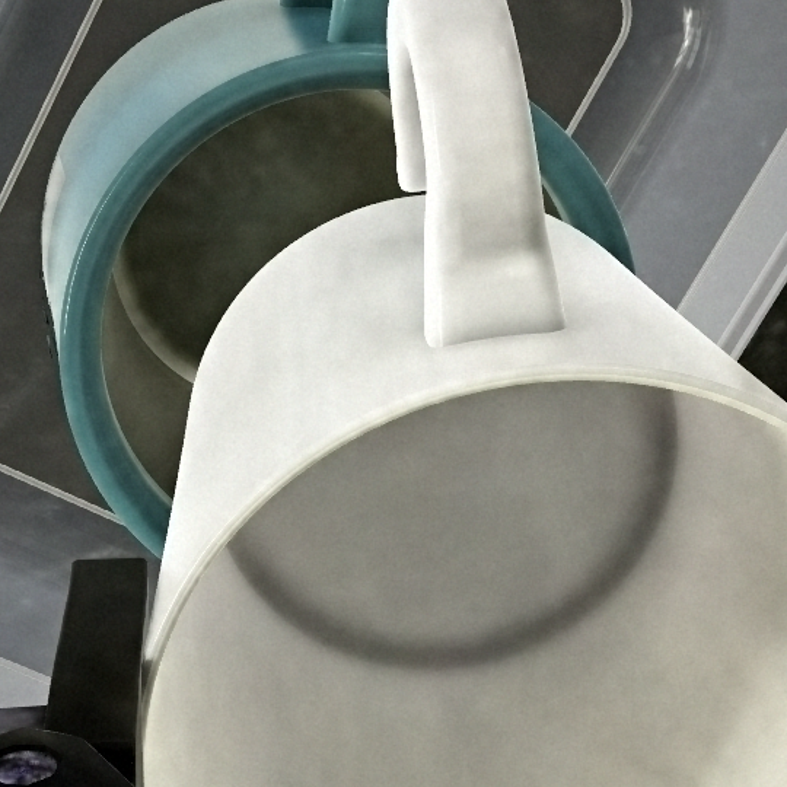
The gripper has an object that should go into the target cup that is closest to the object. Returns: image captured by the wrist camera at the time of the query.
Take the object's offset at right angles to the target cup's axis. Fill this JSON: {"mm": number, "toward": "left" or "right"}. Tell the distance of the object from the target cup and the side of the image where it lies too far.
{"mm": 8, "toward": "right"}
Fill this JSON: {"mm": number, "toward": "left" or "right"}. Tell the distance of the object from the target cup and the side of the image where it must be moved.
{"mm": 8, "toward": "left"}
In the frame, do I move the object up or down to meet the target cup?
up
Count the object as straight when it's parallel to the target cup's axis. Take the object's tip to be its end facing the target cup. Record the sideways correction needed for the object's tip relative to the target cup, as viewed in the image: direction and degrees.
Left, 6°
